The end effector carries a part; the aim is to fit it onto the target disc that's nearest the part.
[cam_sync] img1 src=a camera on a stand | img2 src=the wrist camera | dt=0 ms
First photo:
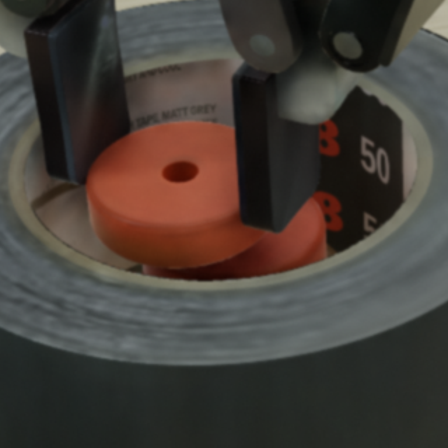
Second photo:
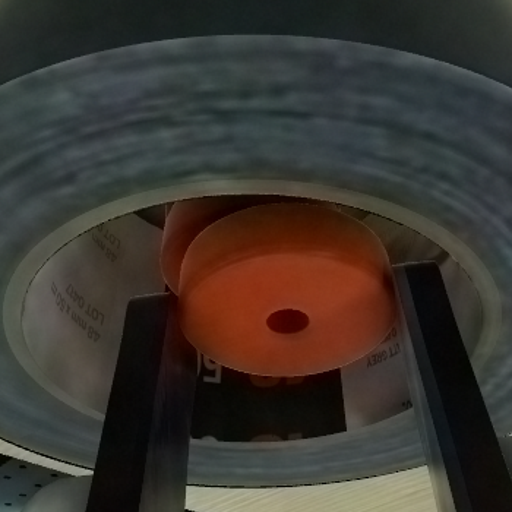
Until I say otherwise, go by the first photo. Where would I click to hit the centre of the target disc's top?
(232, 222)
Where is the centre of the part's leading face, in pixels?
(184, 214)
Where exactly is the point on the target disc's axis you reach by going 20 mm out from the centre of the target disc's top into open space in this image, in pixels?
(227, 138)
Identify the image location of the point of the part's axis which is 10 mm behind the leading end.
(180, 173)
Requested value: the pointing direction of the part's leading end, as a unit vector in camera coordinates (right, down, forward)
[0.06, 0.79, 0.61]
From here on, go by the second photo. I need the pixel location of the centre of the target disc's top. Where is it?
(254, 273)
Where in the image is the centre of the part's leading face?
(284, 269)
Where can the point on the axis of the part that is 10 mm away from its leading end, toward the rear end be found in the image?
(287, 320)
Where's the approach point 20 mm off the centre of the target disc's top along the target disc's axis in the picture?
(255, 377)
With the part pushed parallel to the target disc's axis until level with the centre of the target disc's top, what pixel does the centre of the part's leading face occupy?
(283, 247)
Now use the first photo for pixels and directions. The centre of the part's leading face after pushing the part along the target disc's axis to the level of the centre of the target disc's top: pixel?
(186, 233)
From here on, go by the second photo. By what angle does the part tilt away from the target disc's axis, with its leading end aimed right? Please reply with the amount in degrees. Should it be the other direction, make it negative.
-1
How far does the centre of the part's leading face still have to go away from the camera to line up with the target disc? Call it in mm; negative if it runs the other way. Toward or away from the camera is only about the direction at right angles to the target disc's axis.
8
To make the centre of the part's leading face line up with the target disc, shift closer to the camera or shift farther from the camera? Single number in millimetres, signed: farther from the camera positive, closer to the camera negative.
8
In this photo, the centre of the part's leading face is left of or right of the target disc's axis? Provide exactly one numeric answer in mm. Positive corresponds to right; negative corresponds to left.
6
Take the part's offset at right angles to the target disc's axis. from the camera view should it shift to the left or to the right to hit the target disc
to the left
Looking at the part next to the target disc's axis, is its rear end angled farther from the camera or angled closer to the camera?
closer
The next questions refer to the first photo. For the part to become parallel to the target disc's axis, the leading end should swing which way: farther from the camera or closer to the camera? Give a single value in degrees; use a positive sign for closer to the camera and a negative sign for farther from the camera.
1
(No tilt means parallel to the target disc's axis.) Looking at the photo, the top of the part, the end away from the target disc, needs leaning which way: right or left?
right
